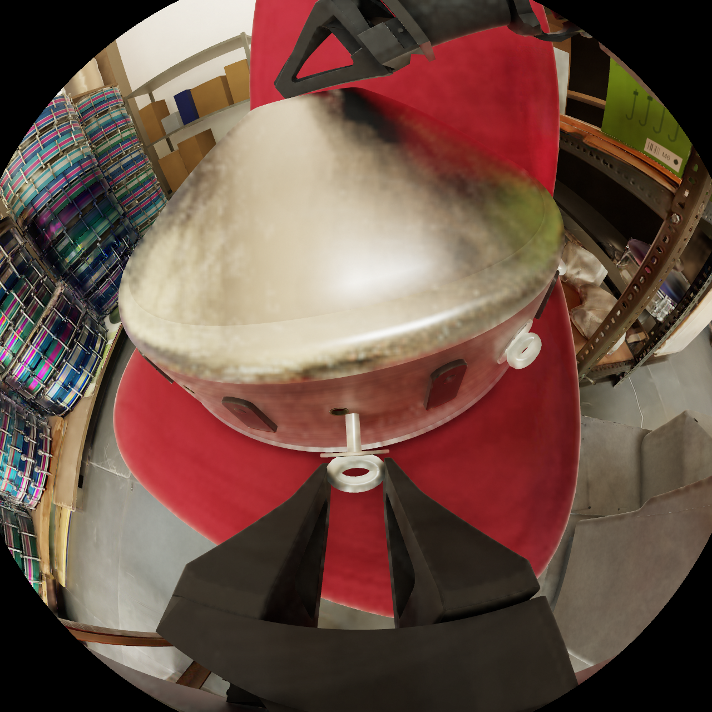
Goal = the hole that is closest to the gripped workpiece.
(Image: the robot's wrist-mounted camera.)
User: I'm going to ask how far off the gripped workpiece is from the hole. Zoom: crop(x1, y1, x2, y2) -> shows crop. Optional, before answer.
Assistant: crop(310, 390, 430, 510)
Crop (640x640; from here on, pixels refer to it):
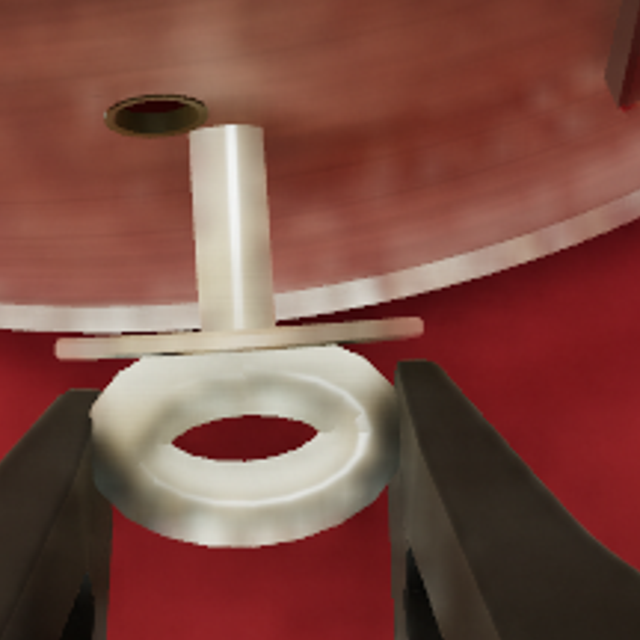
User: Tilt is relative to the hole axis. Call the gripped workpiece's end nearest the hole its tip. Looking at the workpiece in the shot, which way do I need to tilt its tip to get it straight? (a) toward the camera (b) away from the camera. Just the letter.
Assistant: b
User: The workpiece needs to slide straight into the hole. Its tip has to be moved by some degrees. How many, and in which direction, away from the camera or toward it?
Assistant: 14.0 degrees, away from the camera.
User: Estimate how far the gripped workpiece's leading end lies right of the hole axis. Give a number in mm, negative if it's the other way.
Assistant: 5.1
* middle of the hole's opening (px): (156, 119)
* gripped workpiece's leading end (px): (225, 130)
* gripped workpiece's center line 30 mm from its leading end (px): (251, 524)
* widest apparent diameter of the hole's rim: 82 px
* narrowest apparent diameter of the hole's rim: 31 px
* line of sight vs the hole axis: 67.4°
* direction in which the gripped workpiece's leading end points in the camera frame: [-0.06, -0.94, 0.34]
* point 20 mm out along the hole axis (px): (174, 376)
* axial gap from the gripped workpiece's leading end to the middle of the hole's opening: 1.1 mm
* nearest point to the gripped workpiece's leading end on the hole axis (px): (157, 133)
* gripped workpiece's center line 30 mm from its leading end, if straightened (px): (261, 525)
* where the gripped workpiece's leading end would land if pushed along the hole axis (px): (224, 117)
